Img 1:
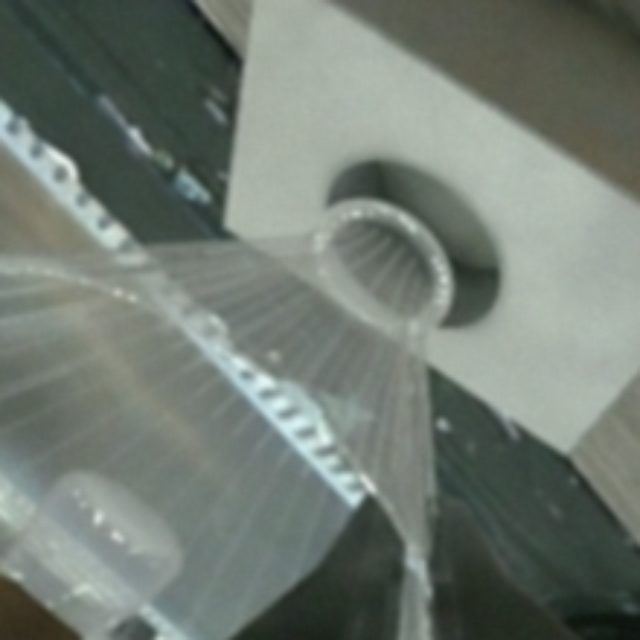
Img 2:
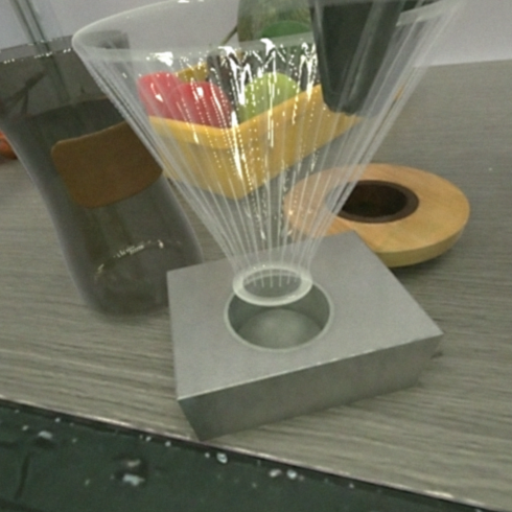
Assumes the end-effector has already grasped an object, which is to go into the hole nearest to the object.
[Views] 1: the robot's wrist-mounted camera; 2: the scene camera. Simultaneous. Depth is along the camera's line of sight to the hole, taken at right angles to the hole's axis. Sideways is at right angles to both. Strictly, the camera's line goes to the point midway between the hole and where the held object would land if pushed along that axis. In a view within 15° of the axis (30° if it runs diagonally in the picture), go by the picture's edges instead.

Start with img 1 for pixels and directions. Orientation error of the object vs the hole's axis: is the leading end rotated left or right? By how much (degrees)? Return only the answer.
Left, 1°

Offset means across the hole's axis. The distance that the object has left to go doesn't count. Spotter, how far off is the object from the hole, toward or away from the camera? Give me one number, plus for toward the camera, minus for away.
+2.9 mm

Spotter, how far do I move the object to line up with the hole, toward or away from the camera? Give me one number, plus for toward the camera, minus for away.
-2.9 mm

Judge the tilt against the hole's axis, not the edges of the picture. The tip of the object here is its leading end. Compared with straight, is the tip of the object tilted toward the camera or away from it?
The tip is tilted 10° away from the camera.

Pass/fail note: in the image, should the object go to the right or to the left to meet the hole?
To the right
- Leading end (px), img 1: (382, 268)
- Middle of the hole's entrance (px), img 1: (410, 249)
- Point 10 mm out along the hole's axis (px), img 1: (387, 276)
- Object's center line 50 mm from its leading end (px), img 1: (258, 412)
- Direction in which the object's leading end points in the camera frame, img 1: [0.39, -0.61, 0.69]
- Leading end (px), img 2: (272, 284)
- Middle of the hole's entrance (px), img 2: (277, 308)
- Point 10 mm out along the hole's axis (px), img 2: (277, 291)
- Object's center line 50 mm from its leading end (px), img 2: (266, 153)
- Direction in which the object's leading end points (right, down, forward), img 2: [0.10, 0.78, 0.62]
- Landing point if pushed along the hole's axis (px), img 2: (273, 303)
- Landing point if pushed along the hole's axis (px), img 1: (410, 237)
